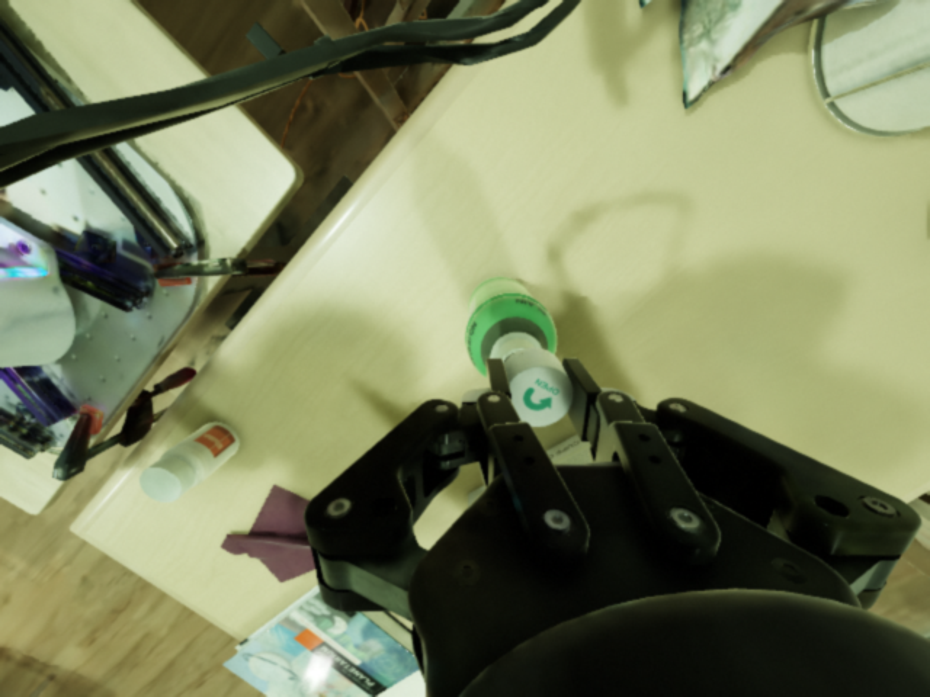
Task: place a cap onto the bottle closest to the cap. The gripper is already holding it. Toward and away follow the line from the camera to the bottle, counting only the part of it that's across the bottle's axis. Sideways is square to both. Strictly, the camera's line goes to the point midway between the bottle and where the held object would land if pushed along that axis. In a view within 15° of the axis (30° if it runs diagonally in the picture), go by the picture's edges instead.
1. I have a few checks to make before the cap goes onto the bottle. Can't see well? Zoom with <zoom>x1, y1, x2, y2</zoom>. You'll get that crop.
<zoom>450, 270, 600, 420</zoom>
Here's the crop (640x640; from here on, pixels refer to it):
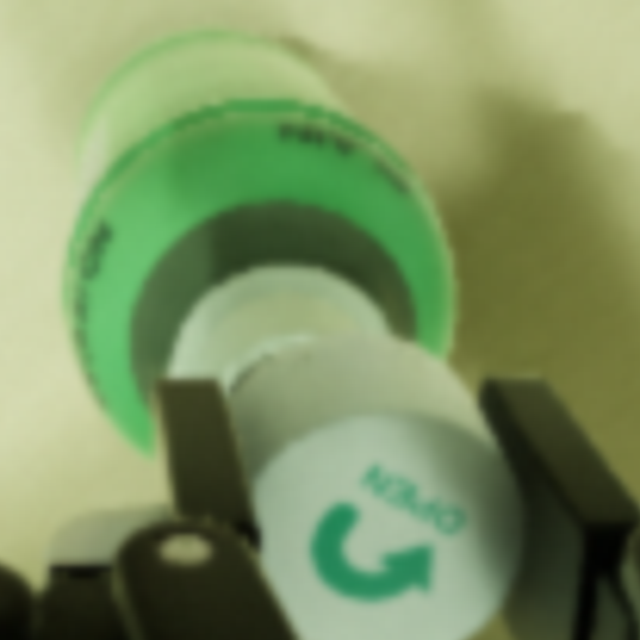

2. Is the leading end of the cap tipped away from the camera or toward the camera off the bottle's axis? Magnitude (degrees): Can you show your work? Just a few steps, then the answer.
Leading end at [344, 459]
20 mm back along its center line: [378, 543]
If it were straight, that would be at [374, 532]
The difference has a component of 12.2 px away from the camera
At about 9.19 px/mm, that's 12.2 / 9.19 = 1.3 mm
Its back end leans asin(1.3 / 20) = 4° that way, so its leading end points toward the camera
Final answer: toward, 4 deg

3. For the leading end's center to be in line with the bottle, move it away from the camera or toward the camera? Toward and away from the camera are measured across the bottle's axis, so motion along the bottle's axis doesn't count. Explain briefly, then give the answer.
Leading end at [344, 459], bottle at [301, 424]
Gap along the axis ≈ 28.2 mm
Pushed straight on, it lands at [312, 379]
Its miss has a component of 37.9 px toward the camera
Scale that way ≈ 7.21 px/mm
Offset = 37.9 / 7.21 = 5.3 mm
Final answer: away

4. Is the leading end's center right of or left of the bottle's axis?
right
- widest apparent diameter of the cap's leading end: 277 px
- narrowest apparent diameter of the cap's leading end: 245 px
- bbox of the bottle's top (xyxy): [205, 332, 398, 512]
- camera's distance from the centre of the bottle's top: 20.1 cm
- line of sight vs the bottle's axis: 21 deg
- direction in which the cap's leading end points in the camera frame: [0.01, -0.35, 0.94]
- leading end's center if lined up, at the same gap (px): [331, 509]
